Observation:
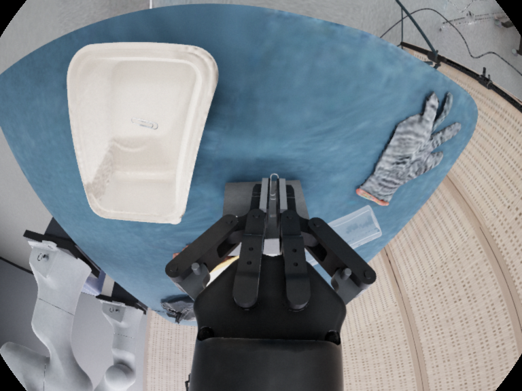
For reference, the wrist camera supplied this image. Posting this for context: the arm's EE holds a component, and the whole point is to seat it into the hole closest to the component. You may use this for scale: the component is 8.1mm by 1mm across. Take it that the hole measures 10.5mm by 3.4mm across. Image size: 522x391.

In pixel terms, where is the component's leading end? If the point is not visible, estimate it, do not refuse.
[272, 199]

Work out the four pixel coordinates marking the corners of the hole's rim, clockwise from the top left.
[270, 214], [280, 214], [281, 216], [270, 217]

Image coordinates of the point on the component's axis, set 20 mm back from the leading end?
[273, 182]

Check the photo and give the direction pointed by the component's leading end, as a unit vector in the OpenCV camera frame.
[0.00, 0.72, 0.69]

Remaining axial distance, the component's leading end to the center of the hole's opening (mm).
26.2 mm

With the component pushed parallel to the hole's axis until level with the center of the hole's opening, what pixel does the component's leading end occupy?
[271, 217]

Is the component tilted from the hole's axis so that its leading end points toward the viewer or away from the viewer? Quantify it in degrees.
3 degrees toward

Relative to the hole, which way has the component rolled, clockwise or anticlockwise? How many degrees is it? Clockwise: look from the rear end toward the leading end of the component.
Hard to tell from this view: somewhere between 38 degrees clockwise and 0 degrees. A closer look or another angle would help.

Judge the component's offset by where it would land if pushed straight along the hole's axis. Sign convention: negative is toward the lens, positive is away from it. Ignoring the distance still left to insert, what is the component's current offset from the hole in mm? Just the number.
-2.0

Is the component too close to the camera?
Yes.

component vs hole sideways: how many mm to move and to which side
4.0 mm, right

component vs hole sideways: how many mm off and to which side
4.0 mm, left

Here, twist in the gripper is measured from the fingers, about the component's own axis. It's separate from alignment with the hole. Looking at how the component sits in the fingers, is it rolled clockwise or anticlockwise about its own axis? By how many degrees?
Unclear from this view: somewhere between 16 degrees clockwise and 21 degrees anticlockwise. A closer look or another angle would help.
